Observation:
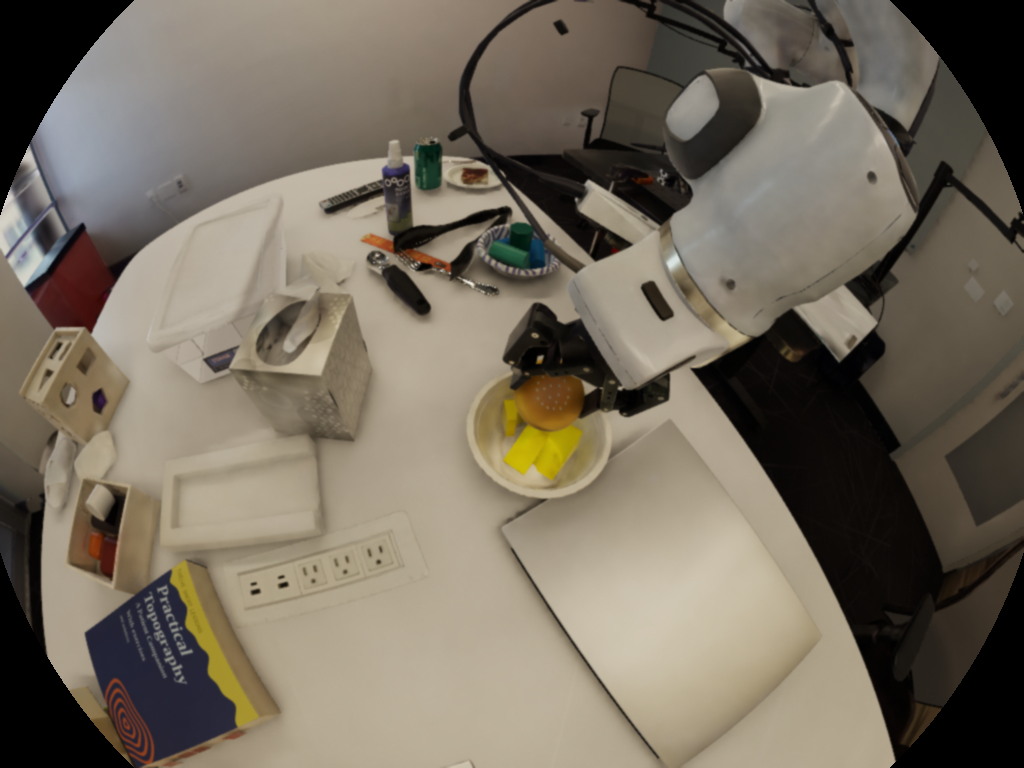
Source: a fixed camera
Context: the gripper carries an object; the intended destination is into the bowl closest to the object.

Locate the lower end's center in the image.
(548, 395)

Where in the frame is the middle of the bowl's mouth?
(541, 426)

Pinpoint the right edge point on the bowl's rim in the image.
(604, 448)

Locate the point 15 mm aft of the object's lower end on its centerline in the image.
(553, 393)

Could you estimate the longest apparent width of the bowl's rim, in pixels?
133

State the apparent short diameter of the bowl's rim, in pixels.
114

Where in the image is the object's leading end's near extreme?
(533, 427)

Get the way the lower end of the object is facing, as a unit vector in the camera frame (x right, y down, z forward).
[-0.21, 0.15, 0.97]

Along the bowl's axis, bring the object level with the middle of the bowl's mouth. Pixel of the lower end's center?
(543, 409)

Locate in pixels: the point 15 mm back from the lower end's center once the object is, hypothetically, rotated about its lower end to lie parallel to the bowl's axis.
(551, 386)

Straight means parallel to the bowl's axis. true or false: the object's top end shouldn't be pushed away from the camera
false

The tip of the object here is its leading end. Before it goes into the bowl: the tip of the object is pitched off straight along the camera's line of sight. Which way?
Away from the lens

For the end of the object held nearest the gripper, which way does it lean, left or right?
right

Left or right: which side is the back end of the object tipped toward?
Right

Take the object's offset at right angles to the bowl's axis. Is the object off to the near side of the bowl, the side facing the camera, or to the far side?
far

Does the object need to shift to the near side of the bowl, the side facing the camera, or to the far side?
near
